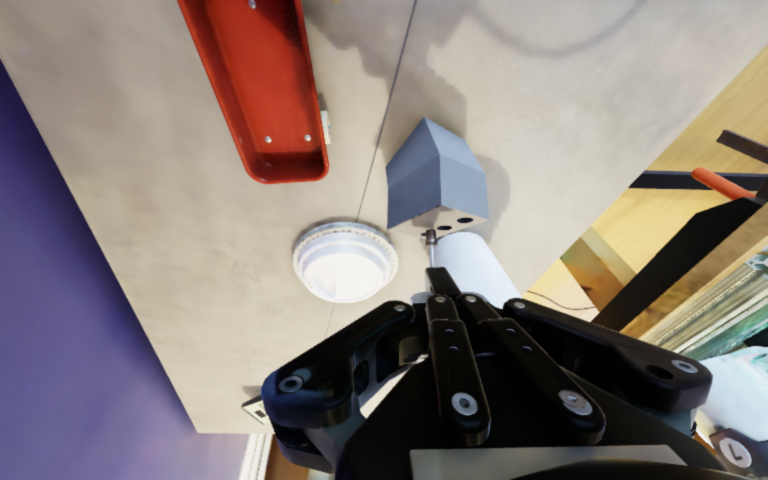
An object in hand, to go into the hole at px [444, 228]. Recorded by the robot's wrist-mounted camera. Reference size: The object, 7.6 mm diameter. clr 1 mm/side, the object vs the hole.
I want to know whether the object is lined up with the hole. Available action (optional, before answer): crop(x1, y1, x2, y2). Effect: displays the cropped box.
crop(390, 200, 490, 300)
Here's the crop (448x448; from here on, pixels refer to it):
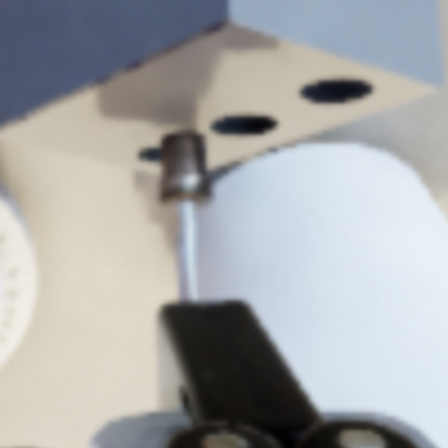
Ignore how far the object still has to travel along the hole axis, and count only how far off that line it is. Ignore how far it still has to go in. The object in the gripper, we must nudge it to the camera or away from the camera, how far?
Away from the camera, 4 mm.
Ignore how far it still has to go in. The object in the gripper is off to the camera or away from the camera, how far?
To the camera, 4 mm.
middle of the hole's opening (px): x=244, y=125
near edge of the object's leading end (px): x=181, y=131
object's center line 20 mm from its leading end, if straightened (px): x=185, y=278
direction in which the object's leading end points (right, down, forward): [0.00, -0.94, 0.34]
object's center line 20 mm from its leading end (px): x=190, y=276
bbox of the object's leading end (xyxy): [159, 131, 205, 148]
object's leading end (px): x=182, y=139
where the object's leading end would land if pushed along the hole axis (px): x=182, y=119
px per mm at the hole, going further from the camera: 2.3
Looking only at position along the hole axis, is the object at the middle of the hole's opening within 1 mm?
no
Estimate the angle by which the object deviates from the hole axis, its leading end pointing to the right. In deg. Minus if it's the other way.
-2
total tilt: 4°
